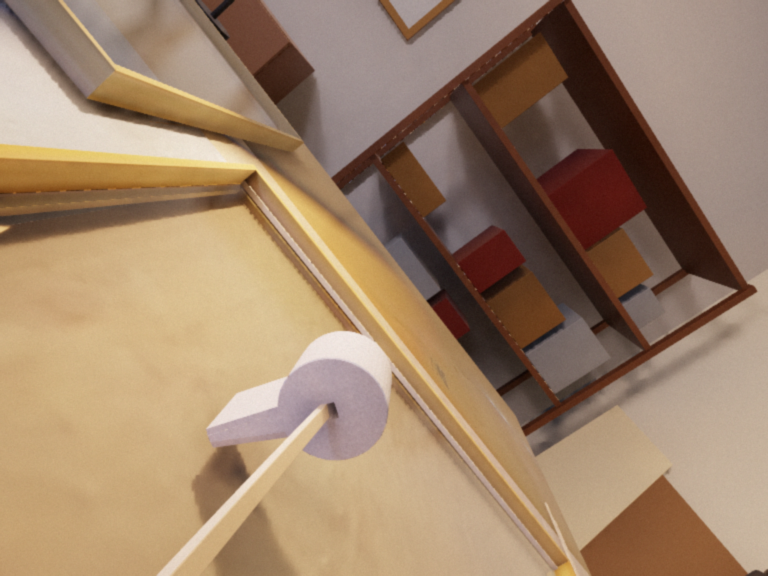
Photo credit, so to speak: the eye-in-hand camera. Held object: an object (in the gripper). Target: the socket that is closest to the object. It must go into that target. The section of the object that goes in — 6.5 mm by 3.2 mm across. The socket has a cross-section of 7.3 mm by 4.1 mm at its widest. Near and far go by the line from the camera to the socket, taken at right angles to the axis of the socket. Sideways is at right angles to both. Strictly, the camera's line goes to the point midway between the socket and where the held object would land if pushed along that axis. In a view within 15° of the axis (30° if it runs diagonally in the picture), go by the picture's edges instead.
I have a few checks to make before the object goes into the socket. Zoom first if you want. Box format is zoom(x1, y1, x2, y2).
zoom(270, 360, 370, 460)
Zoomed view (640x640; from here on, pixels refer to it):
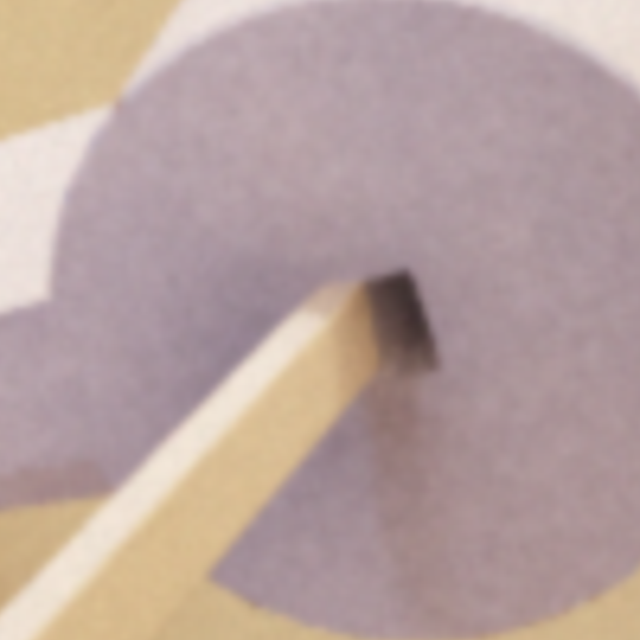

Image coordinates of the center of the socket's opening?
(397, 326)

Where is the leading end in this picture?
(348, 328)

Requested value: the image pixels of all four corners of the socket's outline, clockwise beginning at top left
(352, 282), (411, 269), (442, 369), (384, 382)

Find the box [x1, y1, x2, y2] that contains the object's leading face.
[315, 279, 381, 377]

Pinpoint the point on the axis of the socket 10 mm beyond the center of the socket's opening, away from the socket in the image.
(370, 401)

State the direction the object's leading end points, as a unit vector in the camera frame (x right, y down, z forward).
[0.14, -0.05, 0.99]

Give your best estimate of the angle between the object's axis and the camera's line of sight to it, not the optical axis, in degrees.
23°

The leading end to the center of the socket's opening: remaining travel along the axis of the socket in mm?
4.6 mm

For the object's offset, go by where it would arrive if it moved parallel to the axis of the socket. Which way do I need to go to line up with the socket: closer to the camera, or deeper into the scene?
Deeper into the scene.

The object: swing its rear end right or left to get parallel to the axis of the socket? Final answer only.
right

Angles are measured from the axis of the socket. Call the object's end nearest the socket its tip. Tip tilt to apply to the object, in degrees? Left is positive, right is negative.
+7°

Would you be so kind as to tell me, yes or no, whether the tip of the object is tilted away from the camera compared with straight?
Yes

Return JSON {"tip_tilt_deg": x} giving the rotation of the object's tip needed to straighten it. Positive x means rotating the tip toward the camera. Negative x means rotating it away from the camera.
{"tip_tilt_deg": 7}

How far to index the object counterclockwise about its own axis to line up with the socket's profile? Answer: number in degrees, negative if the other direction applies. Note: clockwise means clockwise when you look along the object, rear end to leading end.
3

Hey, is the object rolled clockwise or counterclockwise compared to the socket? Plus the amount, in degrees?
clockwise, 3°
